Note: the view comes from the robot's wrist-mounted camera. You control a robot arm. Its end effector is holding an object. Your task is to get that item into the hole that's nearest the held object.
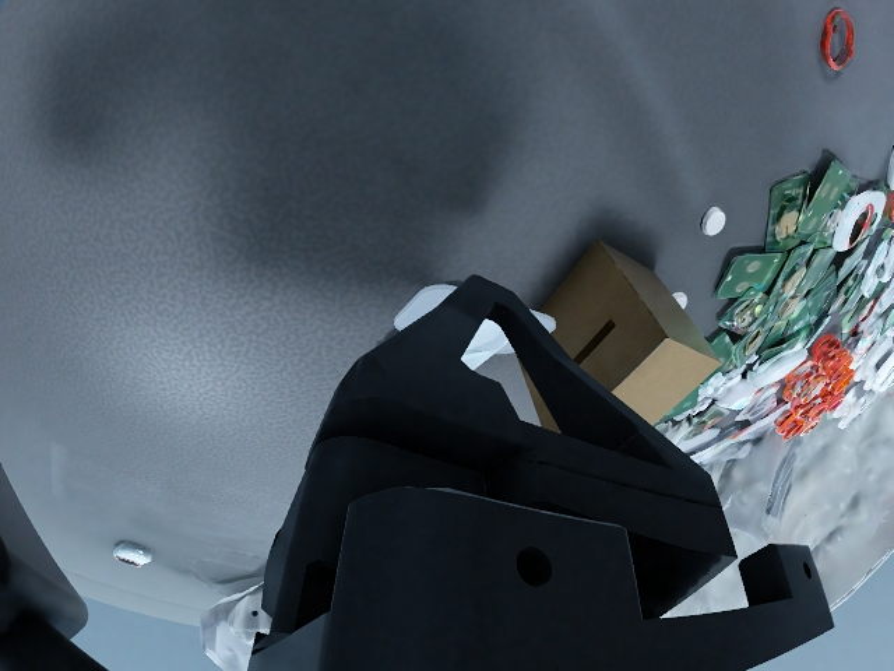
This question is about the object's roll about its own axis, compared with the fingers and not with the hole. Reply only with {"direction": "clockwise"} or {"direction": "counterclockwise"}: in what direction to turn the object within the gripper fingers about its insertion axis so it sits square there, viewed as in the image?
{"direction": "counterclockwise"}
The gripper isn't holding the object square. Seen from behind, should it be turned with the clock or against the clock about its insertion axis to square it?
It should be turned against the clock.
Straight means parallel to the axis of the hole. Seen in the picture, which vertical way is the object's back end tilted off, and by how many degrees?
Down, 1.7°
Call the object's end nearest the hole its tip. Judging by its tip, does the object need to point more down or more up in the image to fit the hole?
down
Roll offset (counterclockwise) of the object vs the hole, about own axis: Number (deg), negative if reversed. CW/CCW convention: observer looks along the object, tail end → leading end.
-22.6
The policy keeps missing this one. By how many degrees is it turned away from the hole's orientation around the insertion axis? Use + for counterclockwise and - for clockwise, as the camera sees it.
-22.6°
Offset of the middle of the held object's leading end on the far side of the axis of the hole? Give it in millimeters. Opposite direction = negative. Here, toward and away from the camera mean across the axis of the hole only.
7.8
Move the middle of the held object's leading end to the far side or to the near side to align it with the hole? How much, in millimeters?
7.8 mm to the near side
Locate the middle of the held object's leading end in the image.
(533, 340)
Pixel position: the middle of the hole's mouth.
(582, 355)
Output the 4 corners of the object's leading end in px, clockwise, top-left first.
(511, 350), (558, 323), (558, 328), (512, 354)
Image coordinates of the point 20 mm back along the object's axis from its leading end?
(485, 327)
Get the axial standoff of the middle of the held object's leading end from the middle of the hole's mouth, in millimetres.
16.9
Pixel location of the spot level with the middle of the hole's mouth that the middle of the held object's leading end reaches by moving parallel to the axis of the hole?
(568, 350)
